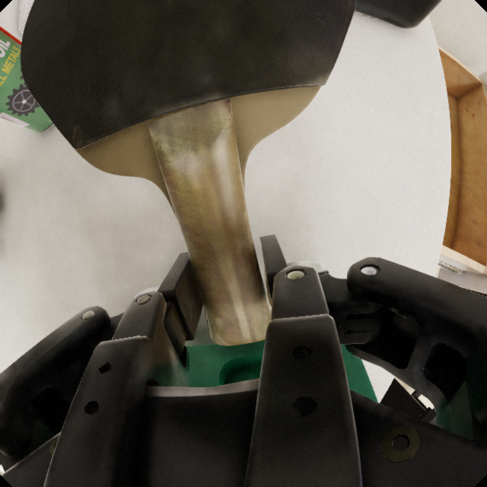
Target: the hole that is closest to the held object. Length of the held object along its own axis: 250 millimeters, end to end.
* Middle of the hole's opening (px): (253, 375)
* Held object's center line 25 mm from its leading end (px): (232, 290)
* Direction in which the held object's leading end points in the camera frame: [0.18, 0.90, 0.40]
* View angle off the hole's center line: 25°
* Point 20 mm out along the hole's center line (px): (248, 356)
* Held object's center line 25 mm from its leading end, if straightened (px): (234, 295)
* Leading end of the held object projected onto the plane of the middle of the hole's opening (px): (246, 343)

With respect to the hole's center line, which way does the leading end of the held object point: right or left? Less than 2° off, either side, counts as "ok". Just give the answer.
ok

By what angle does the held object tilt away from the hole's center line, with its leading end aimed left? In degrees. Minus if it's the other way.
0

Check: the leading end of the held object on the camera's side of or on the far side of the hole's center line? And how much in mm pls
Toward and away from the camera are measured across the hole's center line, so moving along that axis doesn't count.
20.0 mm to the far side

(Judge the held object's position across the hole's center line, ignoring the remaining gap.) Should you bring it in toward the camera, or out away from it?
In toward the camera

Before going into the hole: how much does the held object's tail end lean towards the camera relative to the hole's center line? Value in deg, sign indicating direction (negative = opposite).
-9
